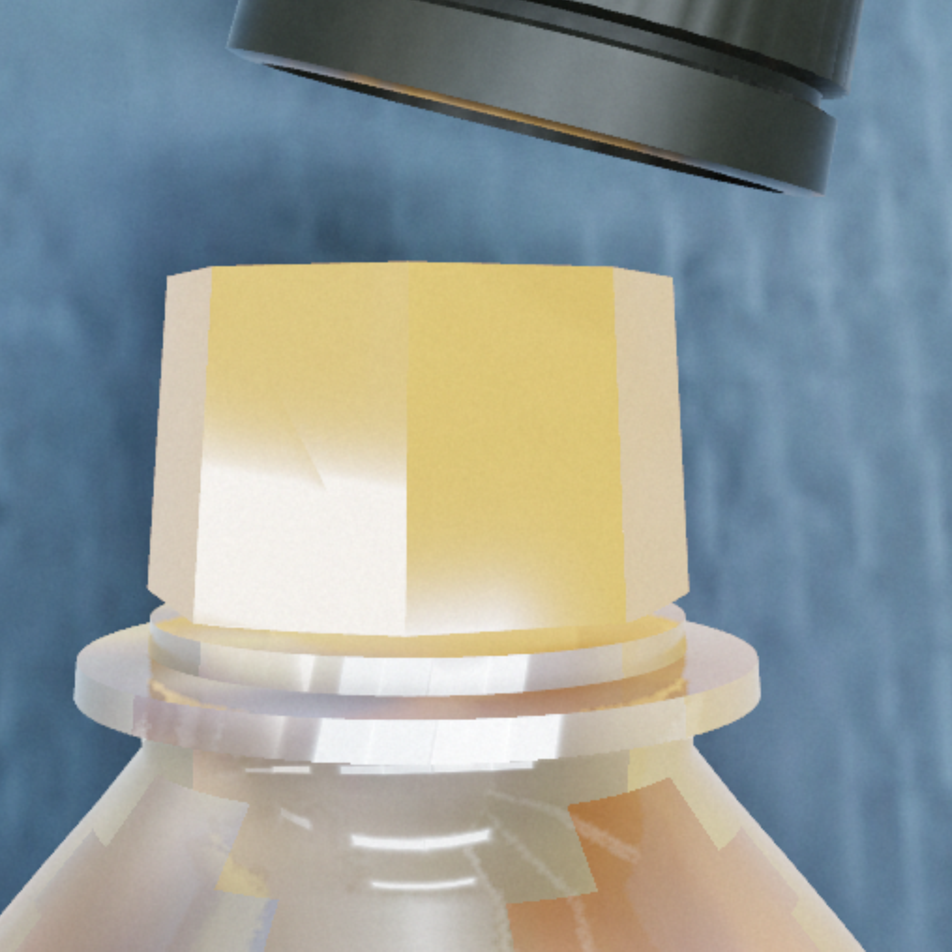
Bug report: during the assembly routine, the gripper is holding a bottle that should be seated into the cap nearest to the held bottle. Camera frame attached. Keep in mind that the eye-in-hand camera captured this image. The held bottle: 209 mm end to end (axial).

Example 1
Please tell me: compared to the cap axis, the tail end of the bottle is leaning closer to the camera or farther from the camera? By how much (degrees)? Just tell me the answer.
Closer, 7 deg
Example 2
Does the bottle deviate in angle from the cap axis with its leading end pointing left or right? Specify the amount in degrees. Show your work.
Leading end at (418, 275)
20 mm back along its center line: (419, 763)
If it were straight, that would be at (313, 731)
The difference has a component of 109.7 px right
At about 22.86 px/mm, that's 109.7 / 22.86 = 4.8 mm
Its tail end leans asin(4.8 / 20) = 14° that way, so its leading end points left
Answer: Left, 14 deg
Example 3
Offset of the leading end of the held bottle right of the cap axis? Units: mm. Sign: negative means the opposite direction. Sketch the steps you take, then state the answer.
Leading end at (418, 275), cap at (517, 126)
Gap along the axis ≈ 7.8 mm
Pushed straight in, it lands at (456, 112)
Its miss has a component of 63.1 px left
Scale that way ≈ 20.67 px/mm
Offset = 63.1 / 20.67 = 3.1 mm
Answer: -3.1
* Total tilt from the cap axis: 16 deg
